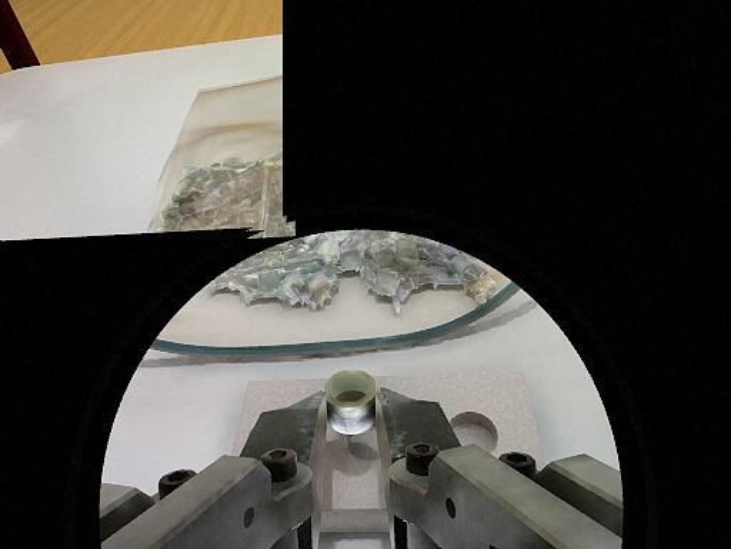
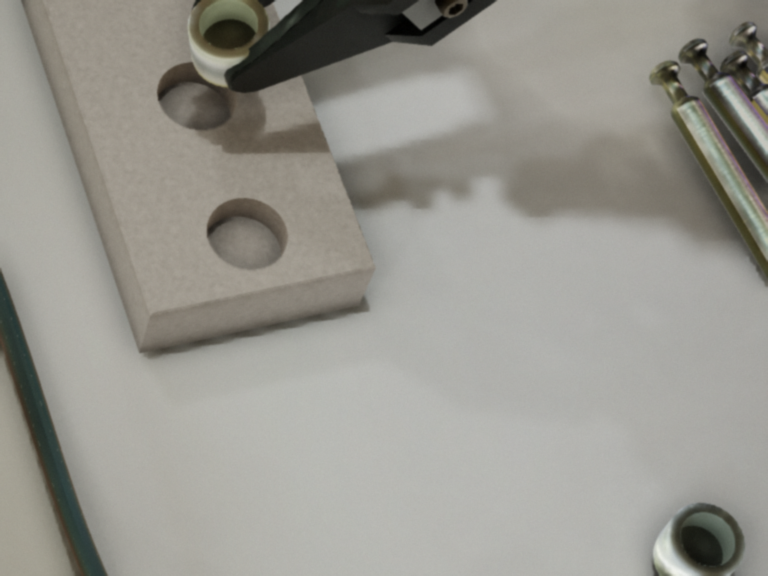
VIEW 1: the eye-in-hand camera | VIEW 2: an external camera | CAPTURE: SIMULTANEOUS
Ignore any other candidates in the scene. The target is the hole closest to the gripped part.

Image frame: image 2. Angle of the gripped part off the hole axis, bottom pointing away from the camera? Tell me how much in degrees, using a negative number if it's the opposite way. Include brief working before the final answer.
Bottom at x=230, y=58
10 mm back along its center line: x=229, y=29
If it were straight, that would be at x=239, y=28
The difference has a component of 3.4 px toward the camera
At about 4.43 px/mm, that's 3.4 / 4.43 = 0.8 mm
Its rear end leans asin(0.8 / 10) = 5° that way, so its bottom points away from the camera
Final answer: 5
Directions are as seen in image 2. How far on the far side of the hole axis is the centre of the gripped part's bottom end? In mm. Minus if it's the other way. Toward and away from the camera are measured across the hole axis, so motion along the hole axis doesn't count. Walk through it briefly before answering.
Image 2: bottom at x=230, y=58, hole at x=197, y=95
Image 1: bottom at x=353, y=417, hole at x=369, y=436
Let g be the gap along the axis, d the offset away from image 2's camera, and s the offset to the right in image 2
s ≈ 4.2 mm
In image 2 it looks 8.4 mm out along the axis: 0.56 g + 0.83 d - 0.01 s = 8.4
In image 1 it looks 5.9 mm out along the axis: 0.49 g - 0.59 d - 0.64 s = 5.9
Solving: g = 16.4 mm, d = -0.9 mm
Final answer: -0.9
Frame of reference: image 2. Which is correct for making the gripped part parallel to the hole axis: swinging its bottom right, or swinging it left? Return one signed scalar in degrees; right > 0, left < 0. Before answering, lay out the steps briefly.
Bottom at x=230, y=58
10 mm back along its center line: x=229, y=29
If it were straight, that would be at x=239, y=28
The difference has a component of 10.3 px left
At about 5.5 px/mm, that's 10.3 / 5.5 = 1.9 mm
Its rear end leans asin(1.9 / 10) = 11° that way, so its bottom points right
Final answer: -11
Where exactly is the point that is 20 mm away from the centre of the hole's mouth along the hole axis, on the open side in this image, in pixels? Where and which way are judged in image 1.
x=362, y=400
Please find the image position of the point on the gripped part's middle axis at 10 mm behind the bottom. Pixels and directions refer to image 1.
x=350, y=391
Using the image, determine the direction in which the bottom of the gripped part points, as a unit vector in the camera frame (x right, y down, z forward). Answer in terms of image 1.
[0.06, 0.85, 0.52]
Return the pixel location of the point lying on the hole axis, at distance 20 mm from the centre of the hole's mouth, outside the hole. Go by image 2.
x=213, y=37
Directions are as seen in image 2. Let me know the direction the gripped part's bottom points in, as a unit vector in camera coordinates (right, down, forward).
[-0.02, 0.45, 0.89]
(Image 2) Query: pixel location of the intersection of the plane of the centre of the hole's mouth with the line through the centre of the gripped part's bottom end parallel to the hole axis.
x=217, y=105
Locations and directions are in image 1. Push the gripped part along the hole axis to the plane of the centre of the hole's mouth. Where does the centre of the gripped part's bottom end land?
x=359, y=446
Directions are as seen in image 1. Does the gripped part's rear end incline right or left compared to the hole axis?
Right
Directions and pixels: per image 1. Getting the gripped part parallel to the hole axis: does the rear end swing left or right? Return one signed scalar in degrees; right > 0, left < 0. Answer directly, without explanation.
-4
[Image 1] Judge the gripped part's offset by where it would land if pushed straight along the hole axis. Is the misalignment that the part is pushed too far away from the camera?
No
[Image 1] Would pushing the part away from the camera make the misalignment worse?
No
